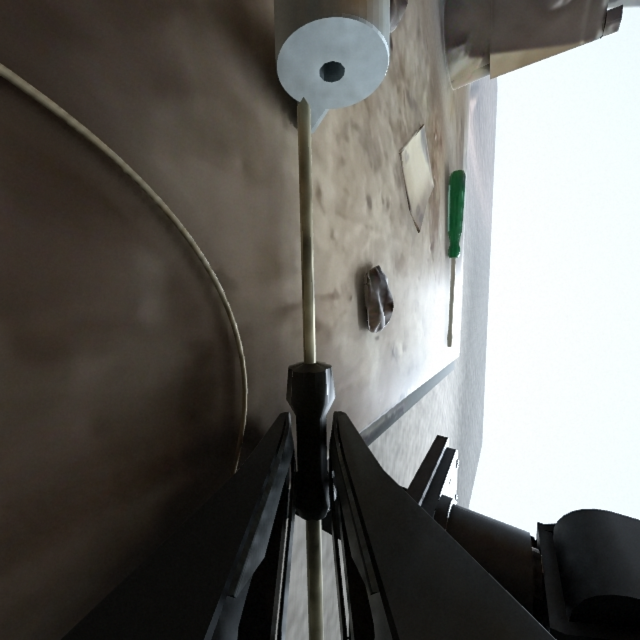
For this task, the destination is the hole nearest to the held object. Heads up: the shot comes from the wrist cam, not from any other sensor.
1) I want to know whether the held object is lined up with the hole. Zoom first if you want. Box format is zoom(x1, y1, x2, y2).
zoom(210, 50, 380, 220)
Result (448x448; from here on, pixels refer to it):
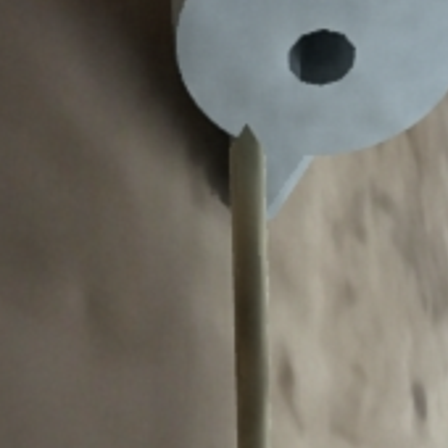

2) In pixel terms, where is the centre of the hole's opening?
(321, 58)

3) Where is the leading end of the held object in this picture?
(246, 122)

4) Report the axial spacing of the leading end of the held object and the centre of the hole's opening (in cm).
0.5 cm

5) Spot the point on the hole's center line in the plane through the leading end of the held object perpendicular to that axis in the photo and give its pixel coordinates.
(322, 110)

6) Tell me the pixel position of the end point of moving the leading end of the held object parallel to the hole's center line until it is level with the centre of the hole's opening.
(245, 72)

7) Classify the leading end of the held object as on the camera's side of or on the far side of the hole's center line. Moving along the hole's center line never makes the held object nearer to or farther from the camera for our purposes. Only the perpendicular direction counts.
Far side

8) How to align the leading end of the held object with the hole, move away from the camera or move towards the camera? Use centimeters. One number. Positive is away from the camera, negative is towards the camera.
-0.2

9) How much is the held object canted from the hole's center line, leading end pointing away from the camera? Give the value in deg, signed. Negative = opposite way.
-1

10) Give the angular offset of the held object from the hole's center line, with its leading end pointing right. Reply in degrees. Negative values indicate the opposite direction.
0

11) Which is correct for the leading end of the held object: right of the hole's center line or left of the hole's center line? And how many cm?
Left, 0.8 cm
